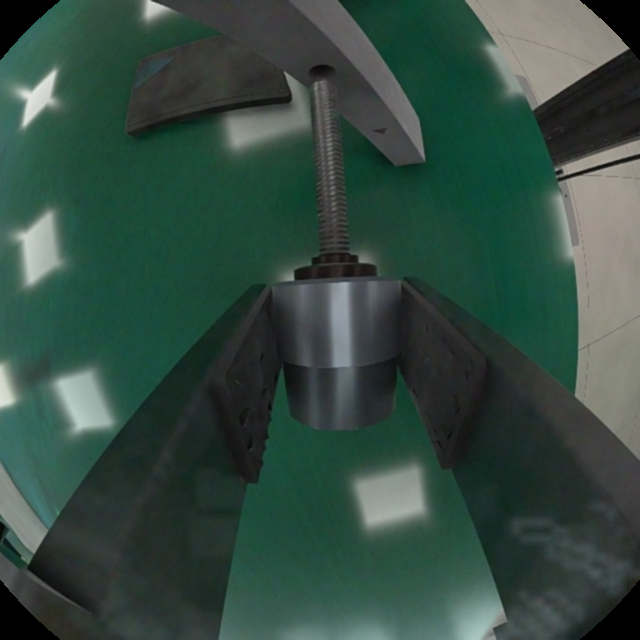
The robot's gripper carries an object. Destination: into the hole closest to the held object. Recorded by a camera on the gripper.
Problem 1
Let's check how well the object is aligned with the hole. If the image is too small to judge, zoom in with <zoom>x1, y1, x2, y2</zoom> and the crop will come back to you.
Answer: <zoom>250, 20, 390, 160</zoom>
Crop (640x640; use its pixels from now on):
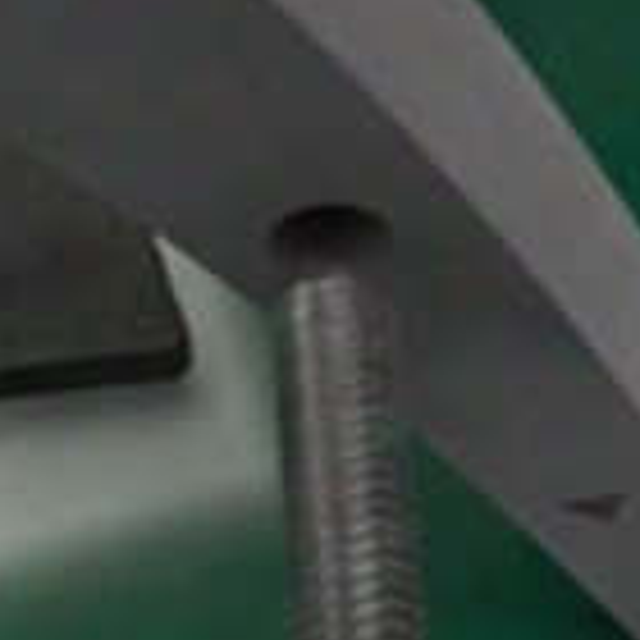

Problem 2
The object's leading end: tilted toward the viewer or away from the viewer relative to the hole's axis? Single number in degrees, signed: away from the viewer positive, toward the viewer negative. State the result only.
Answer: +3.5

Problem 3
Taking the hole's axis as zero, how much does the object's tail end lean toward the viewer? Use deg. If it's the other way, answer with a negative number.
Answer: +3.5

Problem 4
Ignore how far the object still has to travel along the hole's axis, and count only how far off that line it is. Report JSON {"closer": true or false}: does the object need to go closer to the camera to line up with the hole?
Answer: {"closer": false}

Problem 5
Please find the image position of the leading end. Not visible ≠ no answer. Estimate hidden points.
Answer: (333, 313)

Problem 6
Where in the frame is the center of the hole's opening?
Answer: (330, 240)

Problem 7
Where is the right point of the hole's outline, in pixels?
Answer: (393, 237)

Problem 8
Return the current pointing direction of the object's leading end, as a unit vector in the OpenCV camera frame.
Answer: [-0.06, -0.99, -0.12]

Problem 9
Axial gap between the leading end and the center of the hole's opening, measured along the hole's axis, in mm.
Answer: 10 mm

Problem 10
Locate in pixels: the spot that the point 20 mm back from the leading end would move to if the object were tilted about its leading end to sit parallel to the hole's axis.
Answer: (350, 567)

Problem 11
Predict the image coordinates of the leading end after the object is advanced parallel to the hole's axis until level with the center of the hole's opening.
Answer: (325, 212)

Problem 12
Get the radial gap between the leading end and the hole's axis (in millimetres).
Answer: 3 mm

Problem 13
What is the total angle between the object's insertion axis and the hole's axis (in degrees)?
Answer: 3.5°
